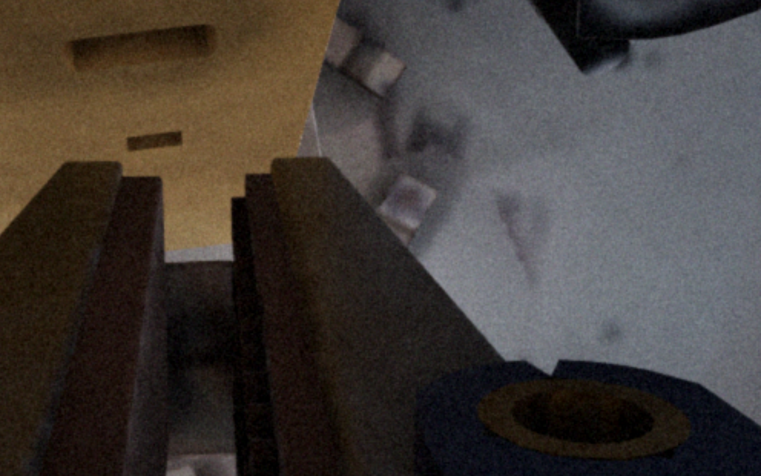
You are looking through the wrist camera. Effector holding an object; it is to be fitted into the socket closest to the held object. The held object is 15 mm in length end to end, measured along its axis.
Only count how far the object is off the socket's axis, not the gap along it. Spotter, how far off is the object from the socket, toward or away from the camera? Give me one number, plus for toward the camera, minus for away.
-3 mm
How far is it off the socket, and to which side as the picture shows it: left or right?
2 mm to the right
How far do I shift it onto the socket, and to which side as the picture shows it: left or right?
2 mm to the left
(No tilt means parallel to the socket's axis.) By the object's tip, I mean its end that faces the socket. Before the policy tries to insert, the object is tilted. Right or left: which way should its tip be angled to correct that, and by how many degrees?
Left, 4.8 degrees
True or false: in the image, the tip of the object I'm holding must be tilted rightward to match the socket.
False
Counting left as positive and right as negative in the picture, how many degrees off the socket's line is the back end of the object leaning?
4.8°
